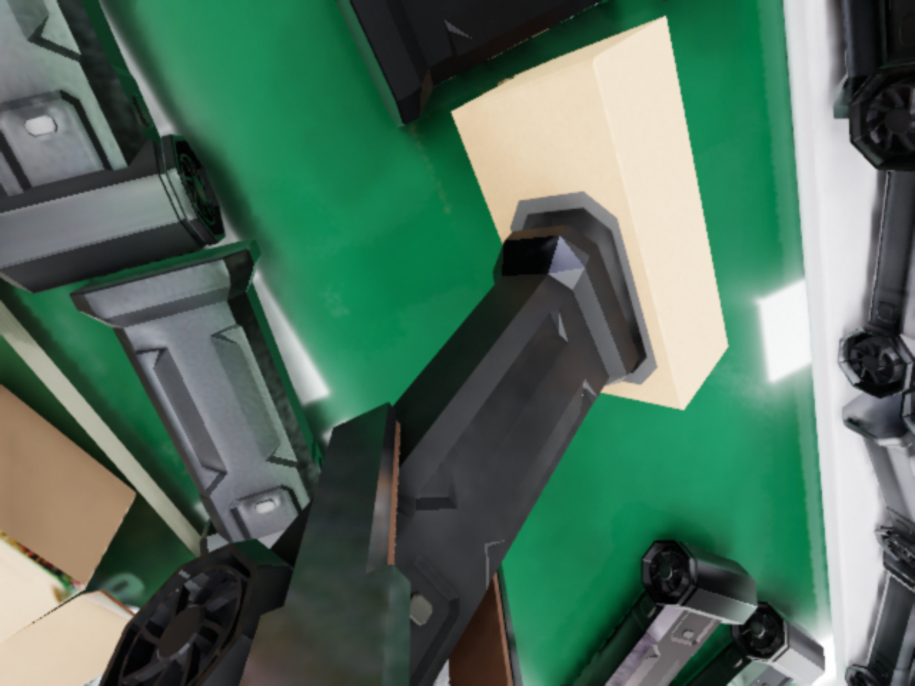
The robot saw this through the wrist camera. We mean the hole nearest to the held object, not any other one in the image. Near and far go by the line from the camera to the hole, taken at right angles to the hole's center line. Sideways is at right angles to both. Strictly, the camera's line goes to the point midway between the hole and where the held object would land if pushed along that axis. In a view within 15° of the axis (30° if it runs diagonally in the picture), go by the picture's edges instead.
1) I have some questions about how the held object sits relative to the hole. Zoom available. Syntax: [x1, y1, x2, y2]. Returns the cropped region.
[200, 60, 670, 530]
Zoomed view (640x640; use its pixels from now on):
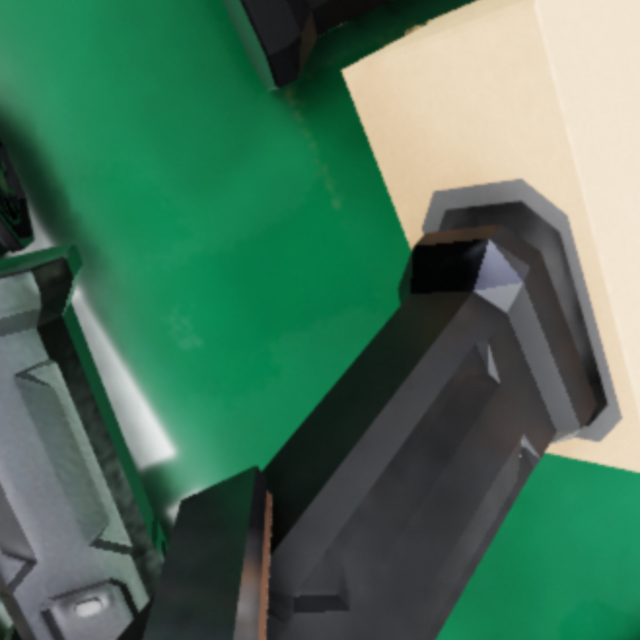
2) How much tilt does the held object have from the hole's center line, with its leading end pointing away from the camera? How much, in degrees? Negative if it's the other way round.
0
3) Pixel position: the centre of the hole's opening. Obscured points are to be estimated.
(519, 321)
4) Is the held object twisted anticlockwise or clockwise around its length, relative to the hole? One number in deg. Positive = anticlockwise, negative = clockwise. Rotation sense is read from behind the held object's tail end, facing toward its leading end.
-1
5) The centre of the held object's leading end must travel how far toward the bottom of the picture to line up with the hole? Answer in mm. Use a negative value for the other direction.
0.3
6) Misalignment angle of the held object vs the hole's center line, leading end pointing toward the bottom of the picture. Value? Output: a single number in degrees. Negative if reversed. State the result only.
-8
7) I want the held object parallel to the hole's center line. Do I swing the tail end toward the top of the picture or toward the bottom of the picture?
up
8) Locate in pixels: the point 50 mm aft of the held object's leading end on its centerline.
(406, 476)
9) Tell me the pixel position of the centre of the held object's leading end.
(507, 331)
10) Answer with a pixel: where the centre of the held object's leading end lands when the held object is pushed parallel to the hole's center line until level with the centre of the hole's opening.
(518, 320)
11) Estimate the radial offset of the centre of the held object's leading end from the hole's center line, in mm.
0.3 mm
